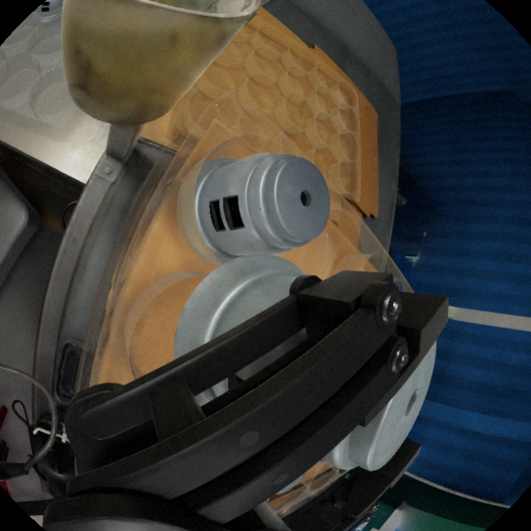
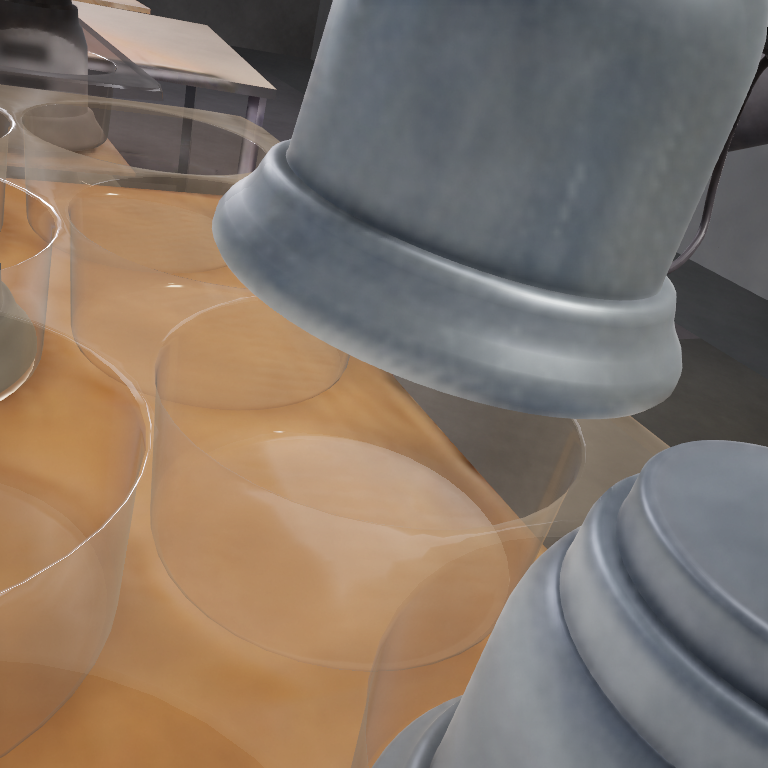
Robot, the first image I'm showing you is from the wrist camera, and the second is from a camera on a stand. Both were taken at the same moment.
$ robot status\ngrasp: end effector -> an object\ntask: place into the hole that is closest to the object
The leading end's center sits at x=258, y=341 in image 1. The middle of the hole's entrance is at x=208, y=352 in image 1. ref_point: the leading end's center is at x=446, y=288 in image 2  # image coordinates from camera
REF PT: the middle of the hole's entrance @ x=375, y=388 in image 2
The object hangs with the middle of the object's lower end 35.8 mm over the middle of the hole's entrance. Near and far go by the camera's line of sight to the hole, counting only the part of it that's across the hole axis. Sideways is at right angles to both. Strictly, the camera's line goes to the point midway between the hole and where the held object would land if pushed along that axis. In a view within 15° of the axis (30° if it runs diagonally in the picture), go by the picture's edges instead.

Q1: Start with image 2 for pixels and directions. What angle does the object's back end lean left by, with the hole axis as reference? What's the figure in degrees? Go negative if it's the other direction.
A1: -5

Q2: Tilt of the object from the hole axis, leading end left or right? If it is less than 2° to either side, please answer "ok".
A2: Left

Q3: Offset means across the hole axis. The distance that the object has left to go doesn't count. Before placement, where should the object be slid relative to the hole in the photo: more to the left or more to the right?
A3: It should be slid more to the left.

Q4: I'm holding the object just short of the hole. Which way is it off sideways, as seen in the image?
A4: Right.

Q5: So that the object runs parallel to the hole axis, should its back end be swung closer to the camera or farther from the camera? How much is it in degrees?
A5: 1° closer

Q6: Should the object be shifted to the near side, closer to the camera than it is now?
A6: No

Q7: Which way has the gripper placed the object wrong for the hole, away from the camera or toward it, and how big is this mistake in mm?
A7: Toward the camera, 20 mm.
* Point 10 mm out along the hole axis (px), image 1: x=215, y=358
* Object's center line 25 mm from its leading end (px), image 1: x=290, y=356
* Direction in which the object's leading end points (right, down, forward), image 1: [-0.60, -0.03, 0.80]
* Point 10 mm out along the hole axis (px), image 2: x=384, y=351
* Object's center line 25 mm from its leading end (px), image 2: x=493, y=164
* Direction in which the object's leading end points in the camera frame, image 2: [-0.30, 0.84, 0.44]
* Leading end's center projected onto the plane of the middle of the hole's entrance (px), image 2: x=404, y=440
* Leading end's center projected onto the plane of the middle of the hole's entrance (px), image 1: x=224, y=323

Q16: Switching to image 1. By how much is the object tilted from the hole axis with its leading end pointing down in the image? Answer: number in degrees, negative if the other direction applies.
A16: 0

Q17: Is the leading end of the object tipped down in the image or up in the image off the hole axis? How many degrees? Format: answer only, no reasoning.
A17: 0°
